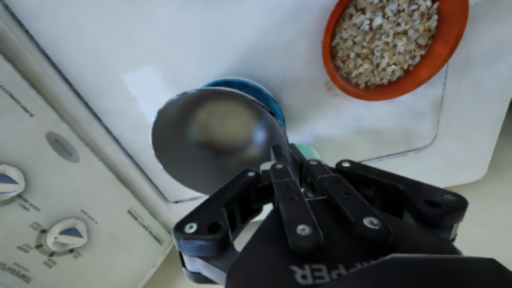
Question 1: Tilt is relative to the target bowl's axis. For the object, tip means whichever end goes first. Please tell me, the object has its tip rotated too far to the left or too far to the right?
Too far to the left.

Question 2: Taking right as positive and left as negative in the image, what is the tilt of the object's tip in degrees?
-1.8°

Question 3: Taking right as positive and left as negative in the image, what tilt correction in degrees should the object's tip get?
1.8°

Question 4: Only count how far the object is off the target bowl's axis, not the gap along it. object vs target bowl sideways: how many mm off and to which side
9.1 mm, left

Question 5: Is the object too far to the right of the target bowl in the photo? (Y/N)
N

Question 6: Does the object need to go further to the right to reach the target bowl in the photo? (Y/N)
Y

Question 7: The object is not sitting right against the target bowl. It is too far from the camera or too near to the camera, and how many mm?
Too near to the camera, by 2.4 mm.

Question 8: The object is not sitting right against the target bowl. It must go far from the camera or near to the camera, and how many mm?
Far from the camera, by 2.4 mm.

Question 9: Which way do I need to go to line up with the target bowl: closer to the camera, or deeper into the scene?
Deeper into the scene.
